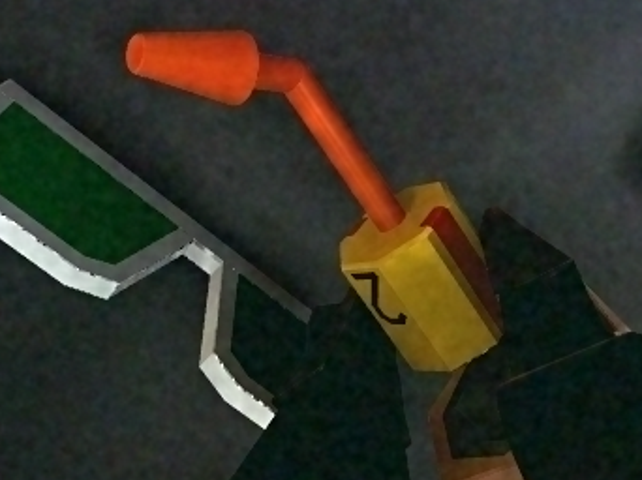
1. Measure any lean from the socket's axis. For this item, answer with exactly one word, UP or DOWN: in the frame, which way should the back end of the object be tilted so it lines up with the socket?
DOWN

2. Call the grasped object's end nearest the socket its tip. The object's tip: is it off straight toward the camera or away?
Away, by 7°.

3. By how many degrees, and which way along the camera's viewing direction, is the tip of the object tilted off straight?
7° away from the camera

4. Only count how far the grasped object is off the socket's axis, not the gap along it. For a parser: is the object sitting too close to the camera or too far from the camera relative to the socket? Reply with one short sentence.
It is too far from the camera.

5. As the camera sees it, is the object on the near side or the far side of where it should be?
the far side
